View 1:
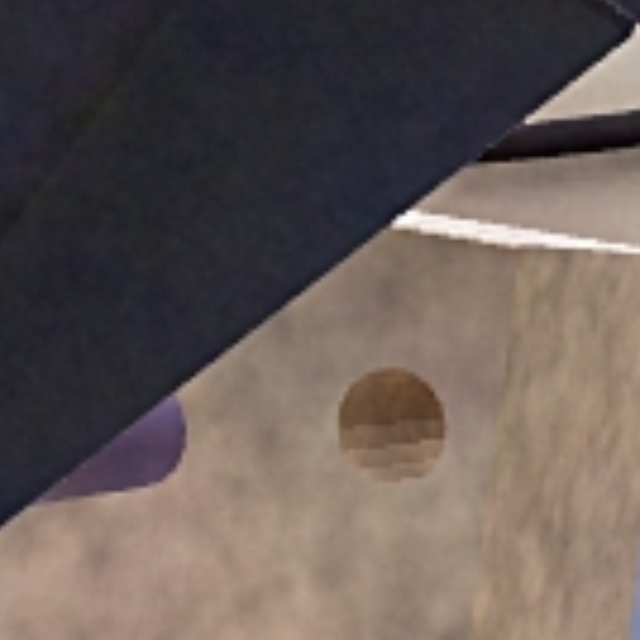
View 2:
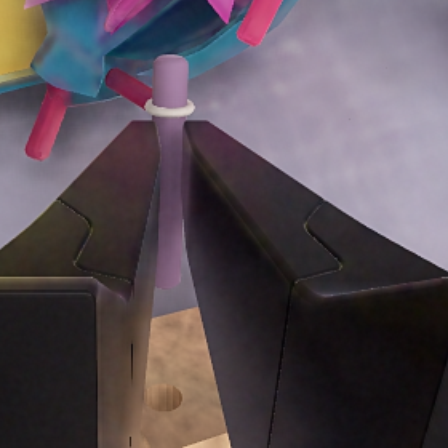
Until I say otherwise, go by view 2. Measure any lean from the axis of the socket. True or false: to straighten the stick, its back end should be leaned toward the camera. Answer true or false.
true
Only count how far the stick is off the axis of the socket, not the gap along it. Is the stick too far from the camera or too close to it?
Too close to the camera, by 1.7 mm.
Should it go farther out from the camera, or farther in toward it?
Farther out from the camera, 1.7 mm.
